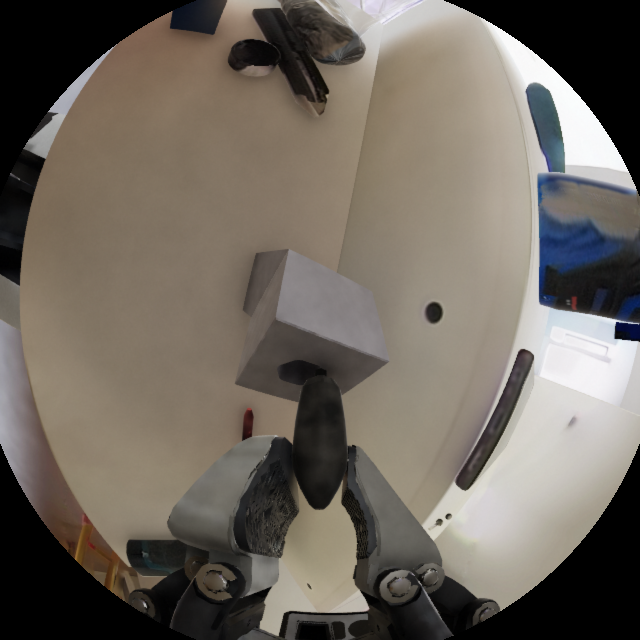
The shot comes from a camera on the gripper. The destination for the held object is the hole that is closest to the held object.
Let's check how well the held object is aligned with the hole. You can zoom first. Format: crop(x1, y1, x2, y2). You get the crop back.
crop(210, 360, 440, 590)
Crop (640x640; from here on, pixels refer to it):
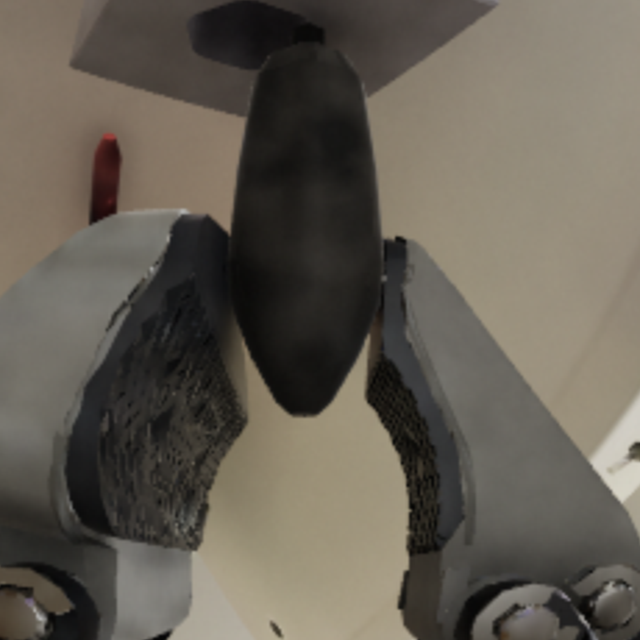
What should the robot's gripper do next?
Swing the held object's back end 10.3° further from the camera, pivoting on its leading end. Shift the held object 9.2 mm to the left and 2.7 mm further from the camera. Then guide it straight in.
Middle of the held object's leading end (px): x=308, y=35
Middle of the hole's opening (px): x=250, y=38
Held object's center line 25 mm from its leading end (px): x=306, y=174
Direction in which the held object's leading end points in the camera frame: [0.01, -0.57, 0.82]
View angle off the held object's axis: 47.6°
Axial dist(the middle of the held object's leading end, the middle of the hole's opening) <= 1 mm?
Yes
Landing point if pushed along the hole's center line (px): x=308, y=30
